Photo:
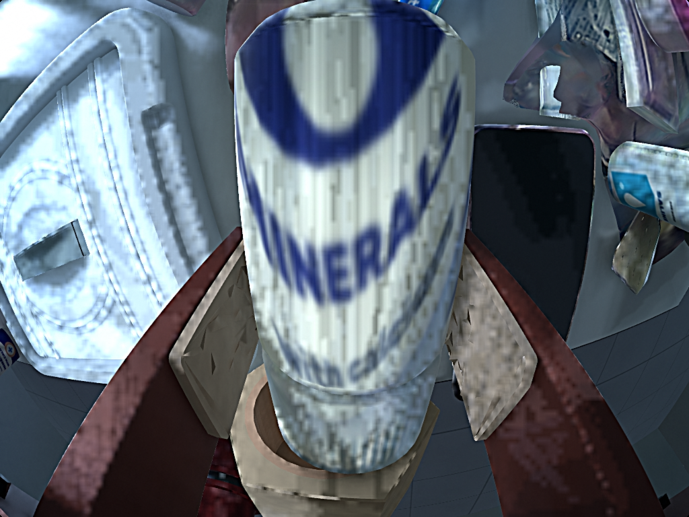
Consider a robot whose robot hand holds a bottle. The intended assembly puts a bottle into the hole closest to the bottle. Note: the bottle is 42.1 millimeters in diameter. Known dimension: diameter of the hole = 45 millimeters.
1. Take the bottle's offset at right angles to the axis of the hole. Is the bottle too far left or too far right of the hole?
right

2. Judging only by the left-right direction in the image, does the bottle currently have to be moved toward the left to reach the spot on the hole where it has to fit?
Yes

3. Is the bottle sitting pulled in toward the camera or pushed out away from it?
Pulled in toward the camera, 3.6 mm.

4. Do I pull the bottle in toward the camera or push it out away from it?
Push it out away from the camera, 3.6 mm.
